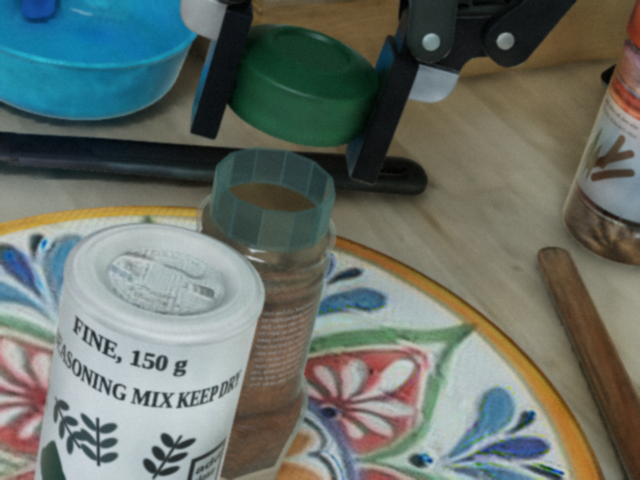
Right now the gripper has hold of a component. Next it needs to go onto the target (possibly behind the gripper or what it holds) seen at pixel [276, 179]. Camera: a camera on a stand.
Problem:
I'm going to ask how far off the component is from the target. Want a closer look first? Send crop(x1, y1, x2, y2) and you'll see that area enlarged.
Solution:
crop(170, 0, 450, 280)
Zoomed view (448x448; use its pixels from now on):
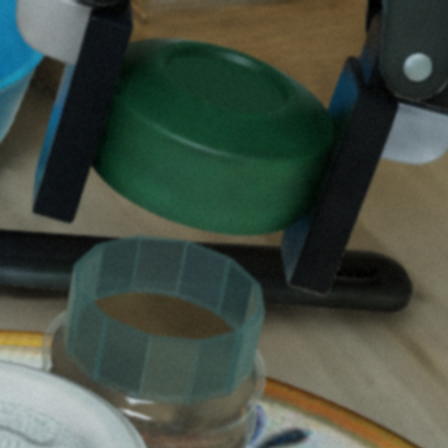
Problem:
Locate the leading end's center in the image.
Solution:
(196, 173)
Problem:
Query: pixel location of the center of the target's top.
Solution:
(170, 287)
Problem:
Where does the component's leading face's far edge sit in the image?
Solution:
(205, 123)
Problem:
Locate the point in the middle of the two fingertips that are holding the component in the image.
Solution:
(174, 241)
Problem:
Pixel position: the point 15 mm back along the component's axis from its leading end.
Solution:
(220, 97)
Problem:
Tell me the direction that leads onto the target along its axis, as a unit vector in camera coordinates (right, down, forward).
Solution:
[-0.19, 0.80, 0.57]
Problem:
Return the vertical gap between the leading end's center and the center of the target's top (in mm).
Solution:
21.3 mm
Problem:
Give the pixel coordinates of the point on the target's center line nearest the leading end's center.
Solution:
(191, 184)
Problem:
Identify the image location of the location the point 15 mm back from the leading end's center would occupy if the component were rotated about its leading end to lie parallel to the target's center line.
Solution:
(211, 97)
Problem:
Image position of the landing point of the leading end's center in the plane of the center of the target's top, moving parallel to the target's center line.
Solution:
(175, 275)
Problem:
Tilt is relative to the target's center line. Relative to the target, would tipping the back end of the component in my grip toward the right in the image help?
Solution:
No
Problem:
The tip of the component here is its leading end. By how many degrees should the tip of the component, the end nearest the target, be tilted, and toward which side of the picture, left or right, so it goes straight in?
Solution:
6° to the right
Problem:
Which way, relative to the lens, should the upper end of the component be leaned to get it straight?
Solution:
Toward the lens
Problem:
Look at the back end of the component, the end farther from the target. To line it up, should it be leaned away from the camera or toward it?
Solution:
Toward it
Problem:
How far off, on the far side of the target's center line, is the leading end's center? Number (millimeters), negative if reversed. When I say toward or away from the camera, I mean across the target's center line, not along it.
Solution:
4.2
